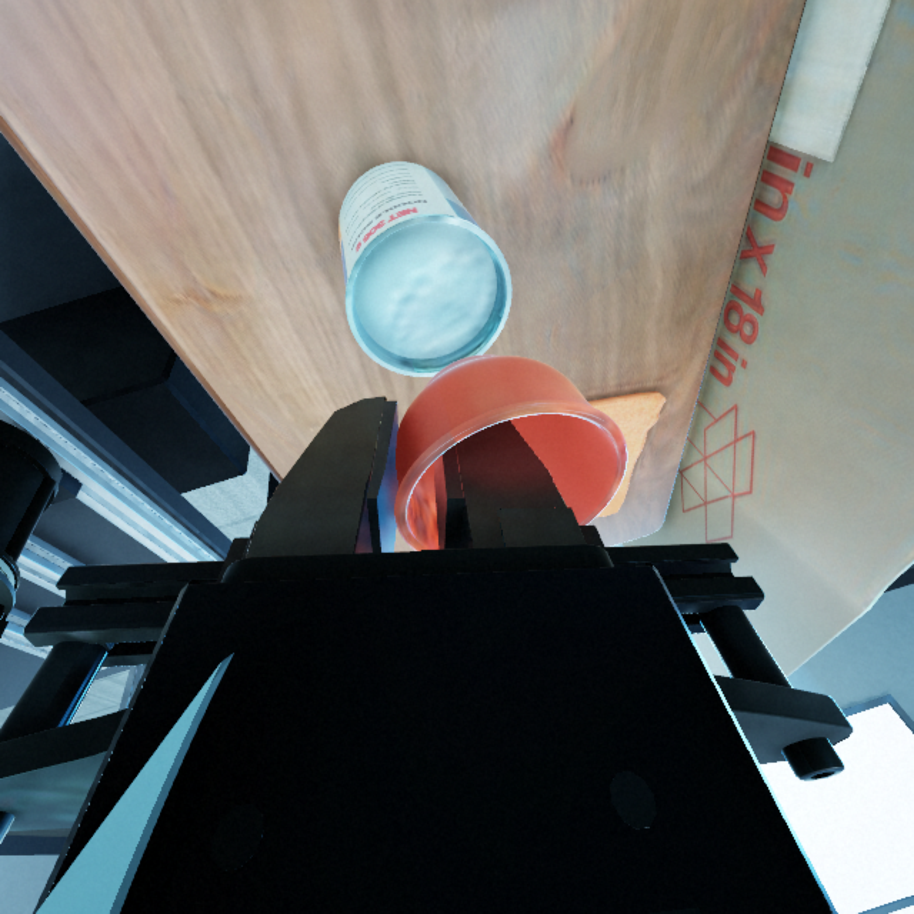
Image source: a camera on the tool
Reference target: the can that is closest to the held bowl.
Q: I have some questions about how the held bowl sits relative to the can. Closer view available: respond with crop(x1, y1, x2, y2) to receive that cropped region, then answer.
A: crop(110, 20, 680, 590)
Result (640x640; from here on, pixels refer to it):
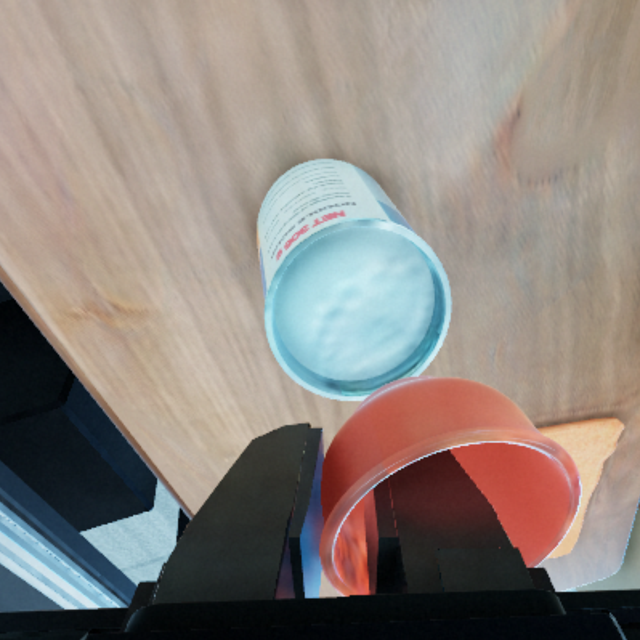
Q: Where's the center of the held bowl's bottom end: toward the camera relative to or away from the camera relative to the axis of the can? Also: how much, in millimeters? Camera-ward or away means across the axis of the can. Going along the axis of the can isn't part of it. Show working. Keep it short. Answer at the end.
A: Leading end at (408, 429), can at (361, 322)
Gap along the axis ≈ 74.9 mm
Pushed straight in, it lands at (349, 286)
Its miss has a component of 37.3 px toward the camera
Scale that way ≈ 2.89 px/mm
Offset = 37.3 / 2.89 = 12.9 mm
Answer: Toward, 12.9 mm
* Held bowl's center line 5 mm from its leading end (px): (414, 444)
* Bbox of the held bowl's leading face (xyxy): [343, 371, 471, 478]
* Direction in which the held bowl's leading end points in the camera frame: [-0.23, -0.69, 0.69]
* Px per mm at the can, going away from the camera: 2.7
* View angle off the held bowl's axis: 41°
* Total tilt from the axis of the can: 1°
